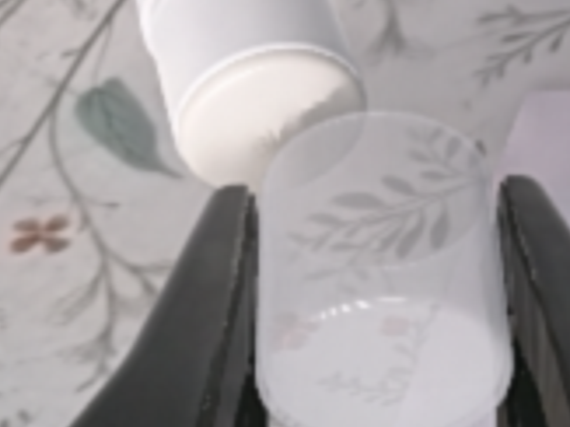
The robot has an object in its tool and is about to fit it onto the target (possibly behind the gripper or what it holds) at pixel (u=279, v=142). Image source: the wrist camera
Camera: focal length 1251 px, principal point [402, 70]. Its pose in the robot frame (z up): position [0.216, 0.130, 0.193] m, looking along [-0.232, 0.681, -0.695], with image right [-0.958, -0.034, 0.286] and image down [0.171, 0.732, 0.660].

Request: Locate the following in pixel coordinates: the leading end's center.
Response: [377, 194]
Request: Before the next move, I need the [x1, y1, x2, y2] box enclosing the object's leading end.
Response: [261, 109, 492, 269]
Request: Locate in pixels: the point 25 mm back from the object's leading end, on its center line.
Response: [385, 381]
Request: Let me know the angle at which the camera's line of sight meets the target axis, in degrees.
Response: 47.1 degrees
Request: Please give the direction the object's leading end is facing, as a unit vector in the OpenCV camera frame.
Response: [-0.04, -0.65, 0.76]
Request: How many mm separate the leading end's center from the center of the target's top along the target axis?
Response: 11.1 mm
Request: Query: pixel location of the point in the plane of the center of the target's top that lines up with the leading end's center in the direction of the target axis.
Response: [351, 126]
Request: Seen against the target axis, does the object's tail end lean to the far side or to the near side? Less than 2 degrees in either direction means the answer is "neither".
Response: Near side
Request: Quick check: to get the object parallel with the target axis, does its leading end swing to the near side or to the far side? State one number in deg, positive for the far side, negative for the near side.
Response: -5.2
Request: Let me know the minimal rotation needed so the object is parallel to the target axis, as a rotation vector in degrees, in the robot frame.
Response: [-2, -14, 0]
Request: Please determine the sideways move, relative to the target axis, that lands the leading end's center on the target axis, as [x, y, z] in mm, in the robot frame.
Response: [8.8, 0.4, 0.0]
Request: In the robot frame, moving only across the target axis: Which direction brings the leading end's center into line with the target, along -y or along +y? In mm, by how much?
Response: +y, 0.4 mm
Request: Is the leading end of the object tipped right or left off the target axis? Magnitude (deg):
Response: Right, 13.3 degrees
